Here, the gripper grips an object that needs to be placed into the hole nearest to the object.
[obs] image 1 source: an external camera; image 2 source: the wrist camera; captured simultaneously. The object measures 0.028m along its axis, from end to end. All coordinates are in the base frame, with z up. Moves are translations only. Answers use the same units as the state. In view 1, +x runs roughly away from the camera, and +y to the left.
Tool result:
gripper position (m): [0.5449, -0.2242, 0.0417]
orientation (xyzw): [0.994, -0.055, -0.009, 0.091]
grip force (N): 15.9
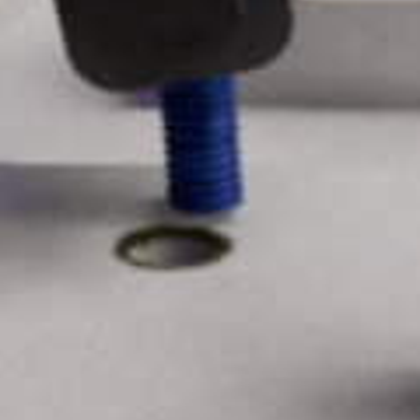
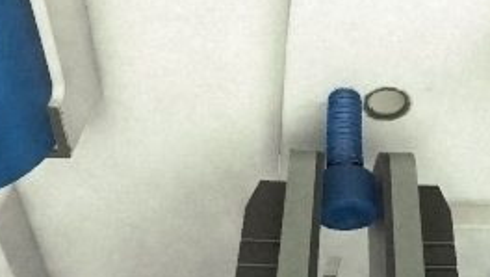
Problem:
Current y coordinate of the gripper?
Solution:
-0.2242 m
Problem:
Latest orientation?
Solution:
[0.994, -0.055, -0.009, 0.091]
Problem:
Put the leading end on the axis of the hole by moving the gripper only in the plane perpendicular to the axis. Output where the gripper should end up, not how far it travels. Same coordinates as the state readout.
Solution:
[0.5352, -0.2208, 0.0417]
